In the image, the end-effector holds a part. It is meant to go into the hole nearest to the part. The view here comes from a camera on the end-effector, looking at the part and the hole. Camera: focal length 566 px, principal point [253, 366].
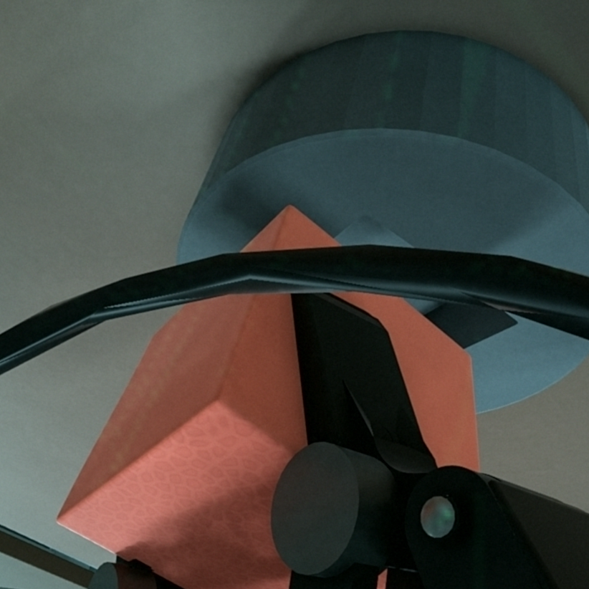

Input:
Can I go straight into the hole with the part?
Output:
No. Swing the part's rear end 12.0° away from the viewer, pivoting on its leading end. Twist it 3.4° anticlockwise, as seen from its rear end. Move the part 18.8 mm to the right and 22.0 mm away from the viewer. Then guide it straight in.

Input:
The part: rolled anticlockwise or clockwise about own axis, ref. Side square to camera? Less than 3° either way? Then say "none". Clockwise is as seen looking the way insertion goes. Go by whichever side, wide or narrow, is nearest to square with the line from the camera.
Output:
Clockwise
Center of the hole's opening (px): [373, 316]
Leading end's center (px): [301, 345]
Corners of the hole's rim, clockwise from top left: [246, 310], [366, 209], [520, 322], [377, 389]
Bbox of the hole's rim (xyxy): [246, 209, 520, 389]
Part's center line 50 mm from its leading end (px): [263, 507]
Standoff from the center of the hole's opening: 32.3 mm
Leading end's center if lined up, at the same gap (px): [359, 400]
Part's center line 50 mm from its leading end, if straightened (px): [257, 527]
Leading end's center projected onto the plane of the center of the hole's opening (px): [322, 258]
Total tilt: 12.1°
